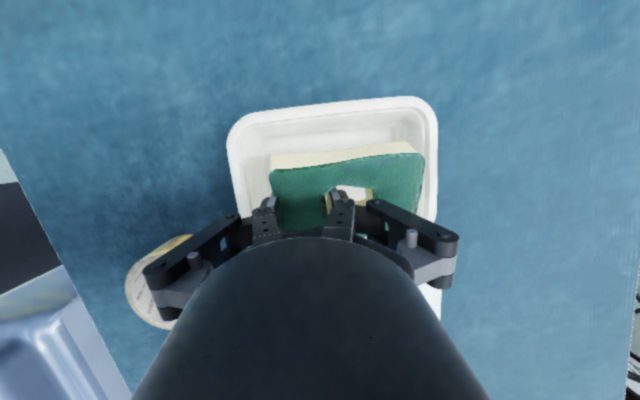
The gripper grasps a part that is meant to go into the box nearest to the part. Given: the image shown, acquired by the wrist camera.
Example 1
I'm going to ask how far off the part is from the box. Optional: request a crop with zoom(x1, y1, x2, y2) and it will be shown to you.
zoom(170, 0, 530, 360)
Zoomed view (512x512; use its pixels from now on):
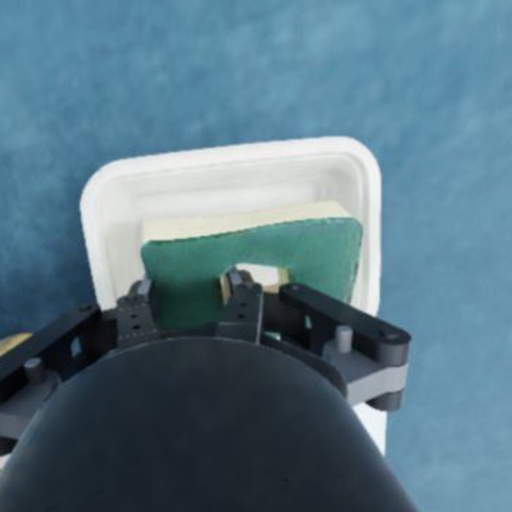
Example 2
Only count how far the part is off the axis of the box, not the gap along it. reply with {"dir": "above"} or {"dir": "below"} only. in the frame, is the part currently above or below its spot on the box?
{"dir": "below"}
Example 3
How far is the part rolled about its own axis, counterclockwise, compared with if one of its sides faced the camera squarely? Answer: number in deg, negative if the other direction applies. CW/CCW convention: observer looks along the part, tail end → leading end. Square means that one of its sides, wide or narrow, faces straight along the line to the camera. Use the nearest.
-13
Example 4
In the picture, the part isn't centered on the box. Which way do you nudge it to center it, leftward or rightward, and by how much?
Leftward, 2 mm
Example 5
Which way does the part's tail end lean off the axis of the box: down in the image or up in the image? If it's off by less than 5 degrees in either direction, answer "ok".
Down
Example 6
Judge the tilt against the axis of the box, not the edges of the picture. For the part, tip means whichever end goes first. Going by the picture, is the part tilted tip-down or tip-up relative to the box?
tip-up
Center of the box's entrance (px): (236, 254)
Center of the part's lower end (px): (241, 267)
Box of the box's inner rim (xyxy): [88, 148, 370, 348]
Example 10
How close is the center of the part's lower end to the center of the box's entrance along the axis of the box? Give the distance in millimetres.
Unclear from nearly end-on: about 7 to 30 mm. A look from the side would help.
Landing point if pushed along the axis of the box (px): (239, 263)
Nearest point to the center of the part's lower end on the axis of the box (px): (238, 257)
